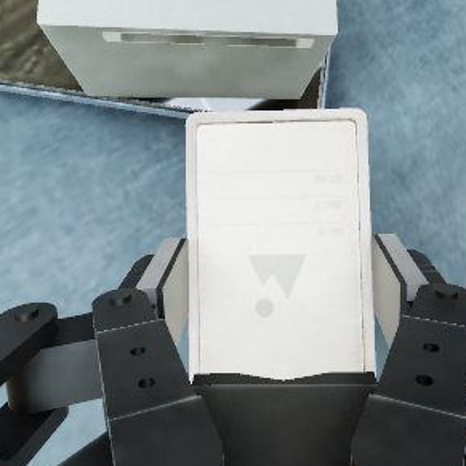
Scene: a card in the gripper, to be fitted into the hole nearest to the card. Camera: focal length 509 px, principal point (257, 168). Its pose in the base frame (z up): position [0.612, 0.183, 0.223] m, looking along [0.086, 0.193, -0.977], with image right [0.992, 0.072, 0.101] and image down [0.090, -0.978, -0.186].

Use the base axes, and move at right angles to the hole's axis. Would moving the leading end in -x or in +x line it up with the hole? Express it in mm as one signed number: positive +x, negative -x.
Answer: -20.1

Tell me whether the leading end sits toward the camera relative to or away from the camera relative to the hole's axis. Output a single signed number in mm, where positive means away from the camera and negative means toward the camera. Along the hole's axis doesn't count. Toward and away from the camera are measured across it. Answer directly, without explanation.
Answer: -1.5

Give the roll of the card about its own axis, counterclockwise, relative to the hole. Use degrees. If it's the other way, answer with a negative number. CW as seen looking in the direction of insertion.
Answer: 8

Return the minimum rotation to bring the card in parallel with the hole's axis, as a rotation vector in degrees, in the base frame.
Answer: [-8, -1, -1]

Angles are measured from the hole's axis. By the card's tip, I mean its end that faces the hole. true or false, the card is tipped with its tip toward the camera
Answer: true

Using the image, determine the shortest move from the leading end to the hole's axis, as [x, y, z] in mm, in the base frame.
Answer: [-20.1, -1.7, -3.0]

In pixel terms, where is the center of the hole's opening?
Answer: (210, 40)

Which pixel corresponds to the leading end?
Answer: (275, 111)

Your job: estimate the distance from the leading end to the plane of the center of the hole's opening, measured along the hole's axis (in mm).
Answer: 24.2 mm

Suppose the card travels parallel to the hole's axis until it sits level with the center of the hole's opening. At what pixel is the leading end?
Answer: (274, 38)

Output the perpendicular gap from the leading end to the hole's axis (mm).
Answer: 20.4 mm
